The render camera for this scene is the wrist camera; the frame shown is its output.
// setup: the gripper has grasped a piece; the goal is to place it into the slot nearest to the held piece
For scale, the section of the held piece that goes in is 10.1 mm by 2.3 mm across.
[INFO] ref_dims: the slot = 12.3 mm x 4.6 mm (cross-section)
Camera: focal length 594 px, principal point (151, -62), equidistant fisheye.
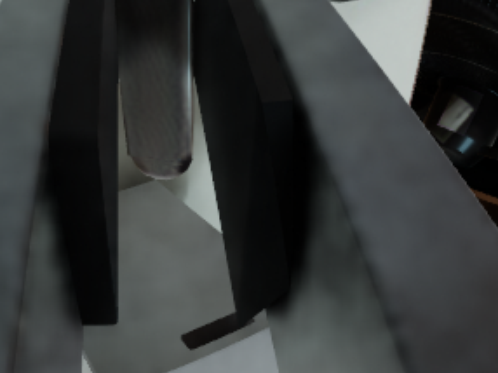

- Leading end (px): (162, 179)
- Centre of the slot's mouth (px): (217, 329)
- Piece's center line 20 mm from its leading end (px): (154, 58)
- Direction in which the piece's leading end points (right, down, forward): [0.06, 0.98, 0.20]
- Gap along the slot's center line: 28.7 mm
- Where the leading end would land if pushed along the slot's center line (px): (186, 322)
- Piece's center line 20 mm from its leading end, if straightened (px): (142, 52)
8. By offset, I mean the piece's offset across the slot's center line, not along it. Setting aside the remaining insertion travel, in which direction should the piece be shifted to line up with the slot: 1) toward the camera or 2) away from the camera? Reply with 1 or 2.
1
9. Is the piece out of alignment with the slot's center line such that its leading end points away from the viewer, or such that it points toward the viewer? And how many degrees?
Away, 8.7°
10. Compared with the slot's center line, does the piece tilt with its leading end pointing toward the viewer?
No
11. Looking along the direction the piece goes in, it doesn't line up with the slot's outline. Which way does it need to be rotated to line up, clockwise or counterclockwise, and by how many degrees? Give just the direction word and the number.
counterclockwise 36.7
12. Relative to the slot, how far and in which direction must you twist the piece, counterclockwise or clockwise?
Twist it 36.7° counterclockwise.
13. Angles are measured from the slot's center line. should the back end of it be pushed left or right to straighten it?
left
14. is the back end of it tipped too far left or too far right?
right
